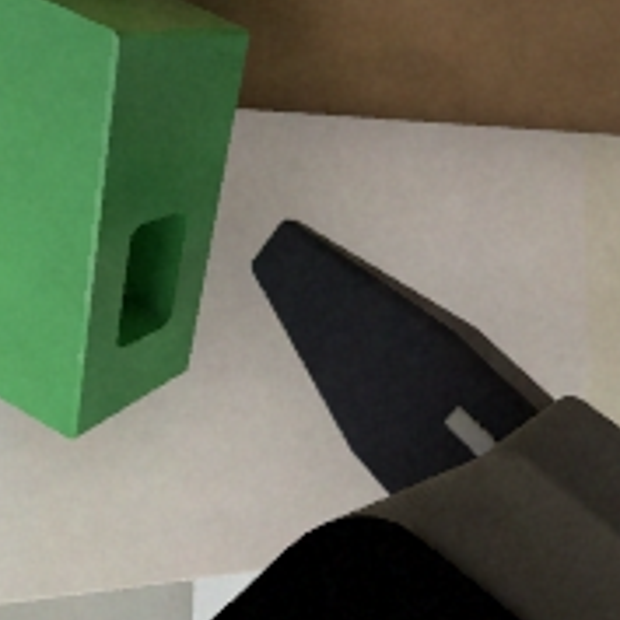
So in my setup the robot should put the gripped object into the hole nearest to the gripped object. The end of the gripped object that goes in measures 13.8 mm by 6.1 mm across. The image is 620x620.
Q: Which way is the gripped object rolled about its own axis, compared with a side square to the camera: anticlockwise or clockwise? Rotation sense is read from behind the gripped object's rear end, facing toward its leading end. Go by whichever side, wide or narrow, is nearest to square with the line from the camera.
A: Anticlockwise
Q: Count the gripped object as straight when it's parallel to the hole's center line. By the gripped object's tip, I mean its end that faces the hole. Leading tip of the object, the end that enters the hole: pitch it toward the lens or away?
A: Toward the lens
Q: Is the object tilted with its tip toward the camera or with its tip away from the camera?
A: It's tilted 2° with its tip away from the camera.
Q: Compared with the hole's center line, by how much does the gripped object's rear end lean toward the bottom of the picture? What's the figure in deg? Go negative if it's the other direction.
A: +17
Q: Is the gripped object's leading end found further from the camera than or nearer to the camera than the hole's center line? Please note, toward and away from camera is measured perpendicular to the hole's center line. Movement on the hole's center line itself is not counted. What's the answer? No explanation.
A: Further
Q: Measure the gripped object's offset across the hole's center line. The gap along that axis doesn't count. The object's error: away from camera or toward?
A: Away from the camera.
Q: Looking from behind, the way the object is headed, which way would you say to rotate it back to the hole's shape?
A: Counterclockwise.
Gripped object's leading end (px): [270, 240]
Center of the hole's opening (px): [152, 279]
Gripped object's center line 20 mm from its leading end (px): [378, 351]
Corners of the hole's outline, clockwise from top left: [131, 227], [189, 208], [170, 323], [115, 352]
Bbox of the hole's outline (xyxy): [115, 208, 189, 352]
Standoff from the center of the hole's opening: 6.6 mm
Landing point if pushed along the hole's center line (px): [226, 219]
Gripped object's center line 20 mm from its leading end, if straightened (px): [411, 310]
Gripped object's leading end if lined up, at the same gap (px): [200, 305]
